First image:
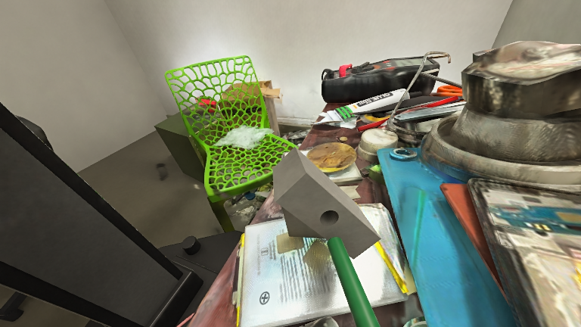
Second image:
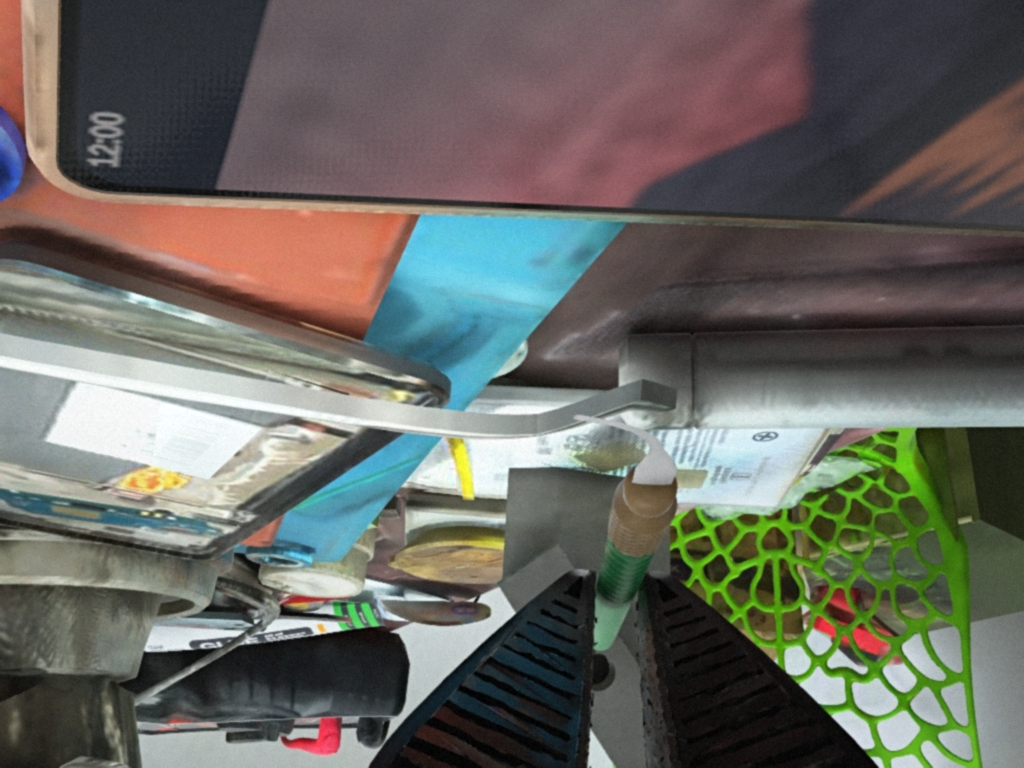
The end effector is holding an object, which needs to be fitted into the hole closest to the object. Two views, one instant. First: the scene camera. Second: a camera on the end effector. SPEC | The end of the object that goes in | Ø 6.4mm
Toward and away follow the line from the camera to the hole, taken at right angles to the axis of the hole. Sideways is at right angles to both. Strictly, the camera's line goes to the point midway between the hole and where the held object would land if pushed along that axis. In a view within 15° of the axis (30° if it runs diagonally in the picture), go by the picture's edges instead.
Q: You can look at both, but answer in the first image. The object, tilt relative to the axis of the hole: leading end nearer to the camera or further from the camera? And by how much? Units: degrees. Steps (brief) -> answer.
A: If it were straight, the object would be seen about 49° from end-on
It's seen about 57° from end-on
Its tail end leans 57 - 49 = 8° further from the camera, so its leading end points nearer to the camera
So: 8° nearer
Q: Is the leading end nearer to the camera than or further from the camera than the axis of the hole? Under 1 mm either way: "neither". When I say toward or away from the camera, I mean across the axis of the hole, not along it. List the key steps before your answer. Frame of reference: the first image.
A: Leading end at [333, 241], hole at [329, 218]
Gap along the axis ≈ 4.9 mm
Pushed straight in, it lands at [330, 232]
Its miss has a component of 13.6 px further from the camera
Scale that way ≈ 1.76 px/mm
Offset = 13.6 / 1.76 = 7.7 mm
So: Further
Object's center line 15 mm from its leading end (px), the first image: [348, 278]
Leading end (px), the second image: [600, 636]
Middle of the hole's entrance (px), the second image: [597, 672]
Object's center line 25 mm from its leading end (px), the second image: [604, 621]
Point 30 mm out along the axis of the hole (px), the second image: [605, 680]
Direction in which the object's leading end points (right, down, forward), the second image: [0.04, 0.35, 0.93]
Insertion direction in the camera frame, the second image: [0.03, 0.23, 0.97]
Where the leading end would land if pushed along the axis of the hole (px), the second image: [599, 636]
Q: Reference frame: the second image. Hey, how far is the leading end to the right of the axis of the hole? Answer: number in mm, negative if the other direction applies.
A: +0.5
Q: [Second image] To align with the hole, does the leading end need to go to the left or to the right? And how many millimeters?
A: 0.5 mm left
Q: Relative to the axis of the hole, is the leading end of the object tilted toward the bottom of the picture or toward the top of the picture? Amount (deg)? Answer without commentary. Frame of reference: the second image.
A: 7° down
